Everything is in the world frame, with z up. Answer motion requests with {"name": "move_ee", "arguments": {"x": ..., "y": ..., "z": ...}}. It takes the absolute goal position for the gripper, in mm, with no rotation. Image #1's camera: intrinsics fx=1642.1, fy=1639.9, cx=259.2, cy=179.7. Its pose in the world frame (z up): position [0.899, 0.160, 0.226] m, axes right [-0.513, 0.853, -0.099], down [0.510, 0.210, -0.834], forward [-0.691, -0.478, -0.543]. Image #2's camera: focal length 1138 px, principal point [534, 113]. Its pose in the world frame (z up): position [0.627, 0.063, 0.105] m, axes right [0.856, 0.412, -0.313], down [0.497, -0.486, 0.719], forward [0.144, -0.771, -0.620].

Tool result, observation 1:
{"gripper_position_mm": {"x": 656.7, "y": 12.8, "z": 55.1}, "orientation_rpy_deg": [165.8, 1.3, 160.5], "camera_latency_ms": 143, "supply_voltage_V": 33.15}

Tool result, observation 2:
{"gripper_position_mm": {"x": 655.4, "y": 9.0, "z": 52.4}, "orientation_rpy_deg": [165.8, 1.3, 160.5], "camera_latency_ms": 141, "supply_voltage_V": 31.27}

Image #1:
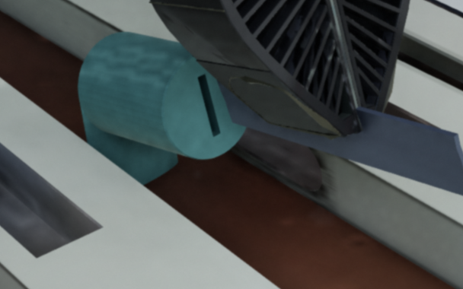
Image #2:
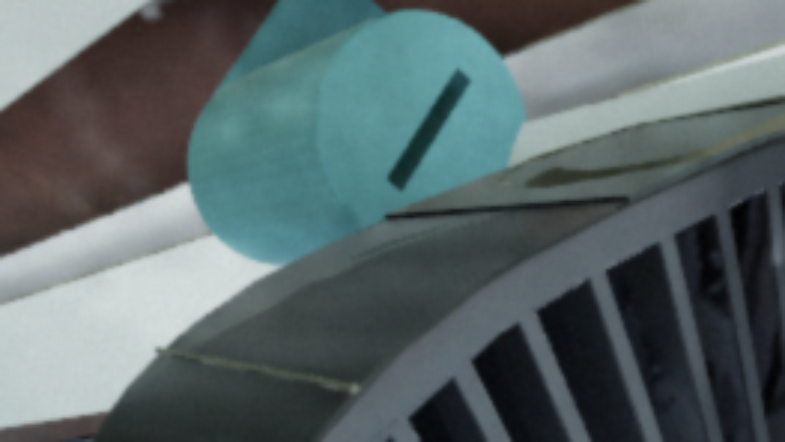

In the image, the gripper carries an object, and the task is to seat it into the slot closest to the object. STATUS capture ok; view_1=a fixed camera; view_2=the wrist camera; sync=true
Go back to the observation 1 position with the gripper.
{"name": "move_ee", "arguments": {"x": 656.7, "y": 12.8, "z": 55.1}}
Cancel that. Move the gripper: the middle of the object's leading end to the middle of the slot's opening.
{"name": "move_ee", "arguments": {"x": 647.8, "y": -1.1, "z": 43.1}}
